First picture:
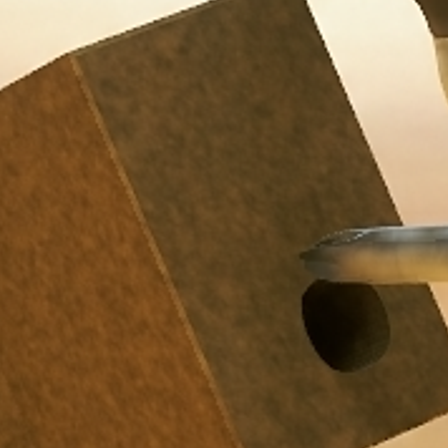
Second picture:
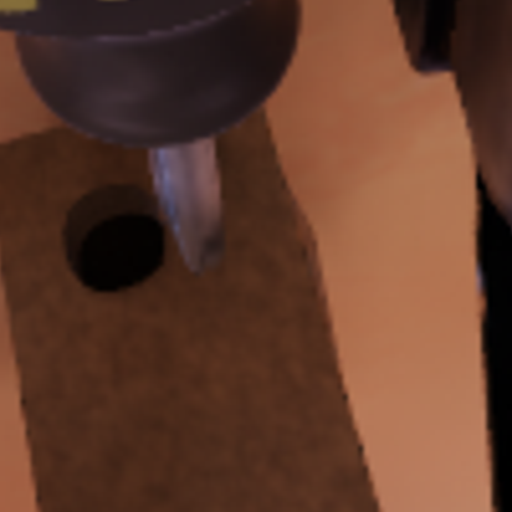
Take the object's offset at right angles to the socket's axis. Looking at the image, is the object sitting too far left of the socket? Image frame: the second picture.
No
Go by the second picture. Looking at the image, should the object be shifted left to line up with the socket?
Yes
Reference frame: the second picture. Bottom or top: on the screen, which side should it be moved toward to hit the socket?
top
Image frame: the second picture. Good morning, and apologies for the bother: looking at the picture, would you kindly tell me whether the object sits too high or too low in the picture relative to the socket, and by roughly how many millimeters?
Too low, by 5 mm
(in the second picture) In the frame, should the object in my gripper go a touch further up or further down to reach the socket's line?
up
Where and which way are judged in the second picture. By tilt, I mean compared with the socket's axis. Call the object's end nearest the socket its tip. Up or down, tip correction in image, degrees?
Up 14°
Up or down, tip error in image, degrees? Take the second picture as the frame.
Down 14°
